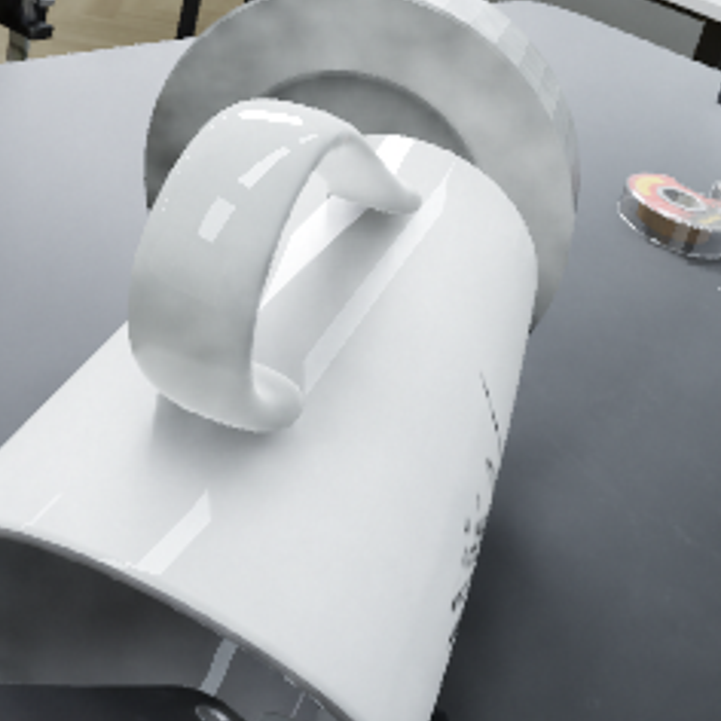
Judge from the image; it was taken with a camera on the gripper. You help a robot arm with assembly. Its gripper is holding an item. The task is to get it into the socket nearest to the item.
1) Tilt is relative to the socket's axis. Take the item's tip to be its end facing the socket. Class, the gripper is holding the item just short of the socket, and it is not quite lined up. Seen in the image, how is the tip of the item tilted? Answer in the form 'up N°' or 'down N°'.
up 11°

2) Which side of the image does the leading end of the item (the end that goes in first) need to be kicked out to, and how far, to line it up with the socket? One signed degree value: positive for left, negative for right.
5°

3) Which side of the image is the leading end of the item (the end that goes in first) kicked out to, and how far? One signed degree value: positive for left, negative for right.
-5°

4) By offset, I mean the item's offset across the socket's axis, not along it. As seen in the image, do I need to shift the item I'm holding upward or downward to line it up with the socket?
upward

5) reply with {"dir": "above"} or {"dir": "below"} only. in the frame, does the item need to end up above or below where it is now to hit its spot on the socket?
{"dir": "above"}

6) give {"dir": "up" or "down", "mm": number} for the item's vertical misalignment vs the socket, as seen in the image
{"dir": "down", "mm": 2.5}

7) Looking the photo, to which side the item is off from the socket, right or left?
Right

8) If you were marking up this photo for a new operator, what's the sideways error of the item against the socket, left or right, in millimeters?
Right, 20.0 mm

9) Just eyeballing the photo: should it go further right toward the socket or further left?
It should go further left.
